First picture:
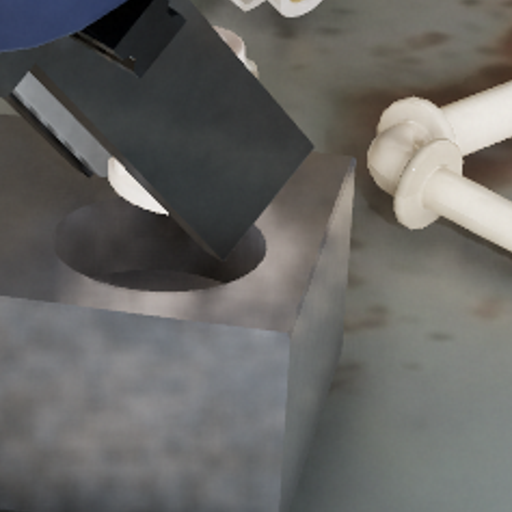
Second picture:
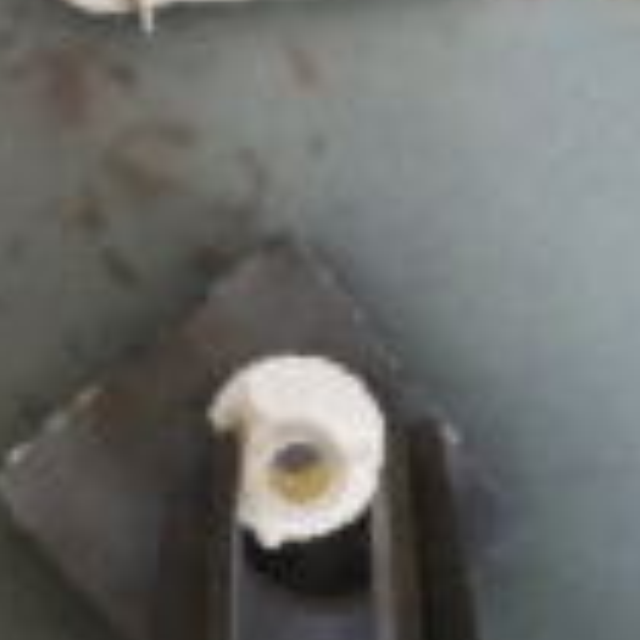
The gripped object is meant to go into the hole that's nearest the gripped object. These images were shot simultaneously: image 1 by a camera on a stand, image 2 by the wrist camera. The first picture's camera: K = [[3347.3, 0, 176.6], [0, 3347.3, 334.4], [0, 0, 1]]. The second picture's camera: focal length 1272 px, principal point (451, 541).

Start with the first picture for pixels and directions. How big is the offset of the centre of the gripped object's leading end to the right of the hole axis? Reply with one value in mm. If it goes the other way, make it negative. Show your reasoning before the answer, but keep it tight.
Leading end at (199, 172), hole at (159, 242)
Gap along the axis ≈ 5.4 mm
Pushed straight in, it lands at (197, 209)
Its miss has a component of 37.0 px to the right
Scale that way ≈ 7.68 px/mm
Offset = 37.0 / 7.68 = 4.8 mm
So: +4.8
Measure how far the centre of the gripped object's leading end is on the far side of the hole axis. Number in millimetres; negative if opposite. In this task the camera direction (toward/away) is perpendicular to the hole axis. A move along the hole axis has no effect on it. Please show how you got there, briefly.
Leading end at (199, 172), hole at (159, 242)
Gap along the axis ≈ 5.4 mm
Pushed straight in, it lands at (197, 209)
Its miss has a component of 34.3 px further from the camera
Scale that way ≈ 3.43 px/mm
Offset = 34.3 / 3.43 = 10.0 mm
So: +10.0
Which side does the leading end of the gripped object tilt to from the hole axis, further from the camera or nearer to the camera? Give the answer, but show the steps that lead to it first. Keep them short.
If it were straight, the gripped object would be seen about 64° from end-on
It's seen about 61° from end-on
Its back end leans 64 - 61 = 3° nearer to the camera, so its leading end points further from the camera
So: Further
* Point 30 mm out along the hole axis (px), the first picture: (168, 27)
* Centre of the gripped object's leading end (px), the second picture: (295, 446)
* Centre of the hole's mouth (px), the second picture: (327, 516)
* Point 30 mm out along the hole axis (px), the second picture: (338, 553)
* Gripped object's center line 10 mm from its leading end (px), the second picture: (297, 460)
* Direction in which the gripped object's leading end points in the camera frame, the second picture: [-0.14, -0.25, 0.96]
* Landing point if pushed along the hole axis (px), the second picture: (294, 442)
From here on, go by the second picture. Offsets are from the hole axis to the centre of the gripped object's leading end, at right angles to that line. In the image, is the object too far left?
Yes
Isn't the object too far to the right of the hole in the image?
No
